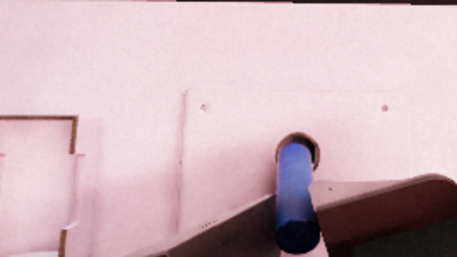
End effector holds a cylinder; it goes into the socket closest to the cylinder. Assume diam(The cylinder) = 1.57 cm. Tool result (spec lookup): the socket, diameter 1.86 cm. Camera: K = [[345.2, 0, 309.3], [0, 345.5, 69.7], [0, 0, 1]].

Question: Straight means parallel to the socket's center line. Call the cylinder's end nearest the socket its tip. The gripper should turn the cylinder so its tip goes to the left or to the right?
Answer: So the tip goes to the right.

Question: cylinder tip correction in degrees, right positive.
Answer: 1.8

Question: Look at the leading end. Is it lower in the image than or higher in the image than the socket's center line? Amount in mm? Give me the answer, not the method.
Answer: Lower, 0.4 mm

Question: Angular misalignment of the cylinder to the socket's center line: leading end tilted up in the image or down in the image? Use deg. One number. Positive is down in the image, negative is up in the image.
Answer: -27.9

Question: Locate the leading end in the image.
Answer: (294, 156)

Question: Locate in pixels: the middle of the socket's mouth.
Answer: (297, 154)

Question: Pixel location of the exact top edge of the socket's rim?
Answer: (297, 135)

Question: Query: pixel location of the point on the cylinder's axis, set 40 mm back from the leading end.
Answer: (297, 218)

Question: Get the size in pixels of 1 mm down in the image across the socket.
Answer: 2.1

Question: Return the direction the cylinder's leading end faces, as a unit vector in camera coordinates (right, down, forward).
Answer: [-0.07, -0.32, 0.94]

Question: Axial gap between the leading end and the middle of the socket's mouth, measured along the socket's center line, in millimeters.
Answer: Hard to tell from nearly end-on: probably 0 to 10 mm. A side view would help.

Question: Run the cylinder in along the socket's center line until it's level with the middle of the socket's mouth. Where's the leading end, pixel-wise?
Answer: (294, 155)
